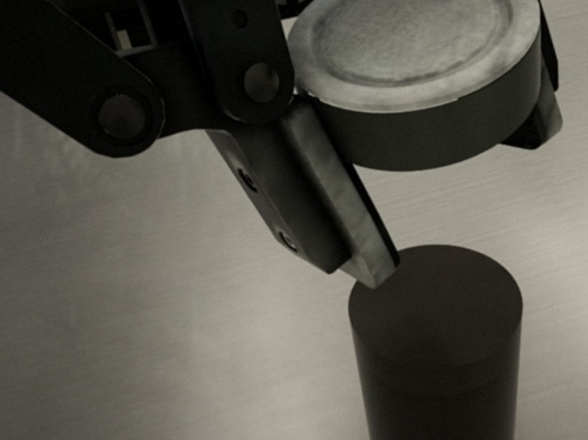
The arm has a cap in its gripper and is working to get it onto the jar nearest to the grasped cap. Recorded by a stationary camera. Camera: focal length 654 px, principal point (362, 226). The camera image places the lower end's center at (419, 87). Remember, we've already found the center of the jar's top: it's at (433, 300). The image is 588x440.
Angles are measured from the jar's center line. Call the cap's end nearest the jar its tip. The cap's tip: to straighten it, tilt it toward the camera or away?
Toward, by 11°.

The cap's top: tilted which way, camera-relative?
Toward the camera.

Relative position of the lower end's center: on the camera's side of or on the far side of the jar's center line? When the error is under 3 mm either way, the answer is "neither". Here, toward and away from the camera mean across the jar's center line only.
camera's side

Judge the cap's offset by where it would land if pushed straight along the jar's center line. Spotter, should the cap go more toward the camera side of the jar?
No

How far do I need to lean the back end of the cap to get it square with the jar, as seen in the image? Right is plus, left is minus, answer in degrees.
5°

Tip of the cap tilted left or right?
Right

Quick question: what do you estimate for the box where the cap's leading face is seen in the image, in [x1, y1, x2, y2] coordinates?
[305, 20, 539, 171]

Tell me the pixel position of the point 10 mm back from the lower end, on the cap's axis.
(410, 38)

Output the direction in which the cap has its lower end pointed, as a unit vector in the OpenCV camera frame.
[0.20, 0.64, 0.74]

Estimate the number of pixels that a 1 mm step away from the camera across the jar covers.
3.0

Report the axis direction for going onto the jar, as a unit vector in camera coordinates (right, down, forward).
[0.11, 0.78, 0.61]

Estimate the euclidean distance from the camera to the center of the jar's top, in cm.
15.4 cm

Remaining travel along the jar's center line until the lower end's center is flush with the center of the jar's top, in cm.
5.70 cm

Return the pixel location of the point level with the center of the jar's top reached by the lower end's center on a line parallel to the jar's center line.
(432, 317)

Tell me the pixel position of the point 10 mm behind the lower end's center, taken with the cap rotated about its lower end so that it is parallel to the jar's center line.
(415, 32)
